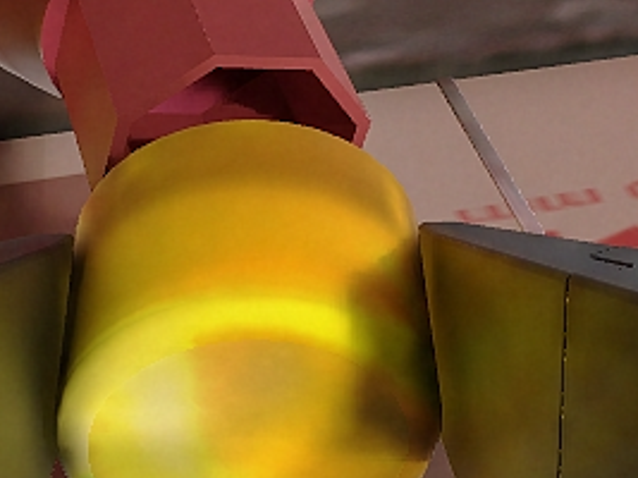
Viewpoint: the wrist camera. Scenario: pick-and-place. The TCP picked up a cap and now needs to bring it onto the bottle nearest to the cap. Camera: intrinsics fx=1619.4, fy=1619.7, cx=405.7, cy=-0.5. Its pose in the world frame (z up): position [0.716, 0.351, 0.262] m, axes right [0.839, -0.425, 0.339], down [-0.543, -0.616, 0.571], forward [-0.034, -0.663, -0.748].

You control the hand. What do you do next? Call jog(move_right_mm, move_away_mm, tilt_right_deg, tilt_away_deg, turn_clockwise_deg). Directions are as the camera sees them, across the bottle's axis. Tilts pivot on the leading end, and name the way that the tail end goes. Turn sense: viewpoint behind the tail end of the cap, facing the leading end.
jog(1.6, -5.2, 14, 5, 0)
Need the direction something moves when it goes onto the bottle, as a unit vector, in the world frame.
[0.00, 0.00, -1.00]
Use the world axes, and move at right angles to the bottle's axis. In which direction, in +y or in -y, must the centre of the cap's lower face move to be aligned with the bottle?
+y
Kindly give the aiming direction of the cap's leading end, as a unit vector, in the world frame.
[0.22, -0.14, -0.97]
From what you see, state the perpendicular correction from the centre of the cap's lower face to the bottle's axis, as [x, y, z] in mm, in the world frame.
[2.9, 4.7, 0.0]
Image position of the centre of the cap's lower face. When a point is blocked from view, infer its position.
(248, 237)
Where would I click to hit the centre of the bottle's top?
(236, 163)
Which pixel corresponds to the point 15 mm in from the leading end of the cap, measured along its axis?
(249, 350)
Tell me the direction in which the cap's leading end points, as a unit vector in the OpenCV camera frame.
[-0.08, -0.58, 0.81]
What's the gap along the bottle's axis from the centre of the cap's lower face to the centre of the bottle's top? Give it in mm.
5 mm
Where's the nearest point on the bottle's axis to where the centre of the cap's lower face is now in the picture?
(249, 197)
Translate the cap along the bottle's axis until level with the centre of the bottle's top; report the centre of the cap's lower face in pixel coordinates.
(235, 203)
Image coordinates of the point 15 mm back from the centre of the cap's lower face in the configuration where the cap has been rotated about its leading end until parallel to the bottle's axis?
(291, 346)
